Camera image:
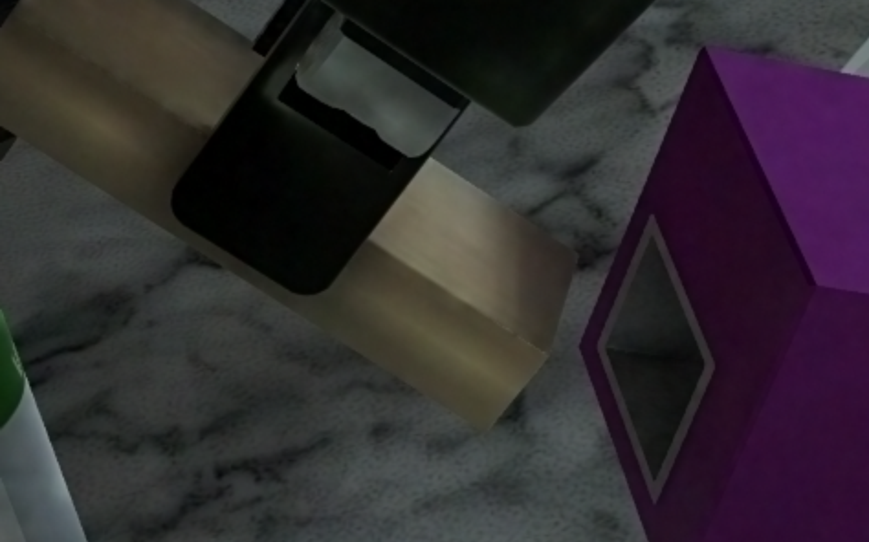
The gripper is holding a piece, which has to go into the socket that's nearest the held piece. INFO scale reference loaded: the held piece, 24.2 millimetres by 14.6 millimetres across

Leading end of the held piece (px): (534,342)
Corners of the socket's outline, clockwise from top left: (652,232), (705,364), (654,483), (604,347)
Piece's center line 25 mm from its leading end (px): (365,234)
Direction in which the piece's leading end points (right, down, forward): [0.82, 0.54, 0.19]
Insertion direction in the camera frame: [0.91, 0.17, 0.39]
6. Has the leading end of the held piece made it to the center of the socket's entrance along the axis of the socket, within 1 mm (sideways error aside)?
No
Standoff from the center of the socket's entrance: 16.3 mm
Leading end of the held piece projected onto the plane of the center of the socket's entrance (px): (653,360)
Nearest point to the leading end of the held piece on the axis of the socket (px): (533,337)
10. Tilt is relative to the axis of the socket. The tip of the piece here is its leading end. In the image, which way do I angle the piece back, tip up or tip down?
Tip up
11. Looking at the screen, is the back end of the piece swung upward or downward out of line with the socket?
upward
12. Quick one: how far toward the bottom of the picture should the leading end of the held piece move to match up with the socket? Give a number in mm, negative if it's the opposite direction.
-0.6
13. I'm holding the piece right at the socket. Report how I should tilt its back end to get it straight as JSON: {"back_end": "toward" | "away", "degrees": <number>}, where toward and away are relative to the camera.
{"back_end": "toward", "degrees": 9}
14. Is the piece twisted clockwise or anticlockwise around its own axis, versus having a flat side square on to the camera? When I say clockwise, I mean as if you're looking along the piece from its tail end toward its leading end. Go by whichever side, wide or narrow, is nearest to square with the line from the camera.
Clockwise
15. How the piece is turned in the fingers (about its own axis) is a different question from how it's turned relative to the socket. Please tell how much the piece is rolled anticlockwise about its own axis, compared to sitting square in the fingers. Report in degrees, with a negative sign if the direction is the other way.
-6
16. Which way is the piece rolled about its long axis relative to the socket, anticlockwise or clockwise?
Clockwise
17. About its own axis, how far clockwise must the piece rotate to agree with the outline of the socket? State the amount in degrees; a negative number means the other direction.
-5
